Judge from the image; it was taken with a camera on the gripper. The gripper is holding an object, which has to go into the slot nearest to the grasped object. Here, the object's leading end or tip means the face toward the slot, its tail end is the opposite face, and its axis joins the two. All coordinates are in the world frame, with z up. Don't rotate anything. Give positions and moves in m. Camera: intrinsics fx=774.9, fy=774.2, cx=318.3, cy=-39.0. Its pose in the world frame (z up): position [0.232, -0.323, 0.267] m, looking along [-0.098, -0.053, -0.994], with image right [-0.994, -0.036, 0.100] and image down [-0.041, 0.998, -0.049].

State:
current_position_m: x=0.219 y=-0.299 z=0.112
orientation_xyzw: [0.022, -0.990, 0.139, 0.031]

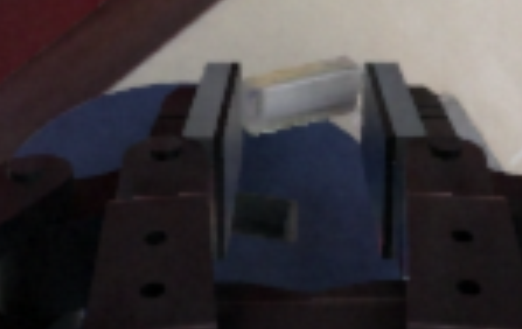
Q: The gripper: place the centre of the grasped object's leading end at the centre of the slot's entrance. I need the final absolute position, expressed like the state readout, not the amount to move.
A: x=0.236 y=-0.281 z=0.113

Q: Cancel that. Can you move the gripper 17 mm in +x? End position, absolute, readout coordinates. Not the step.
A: x=0.236 y=-0.299 z=0.112
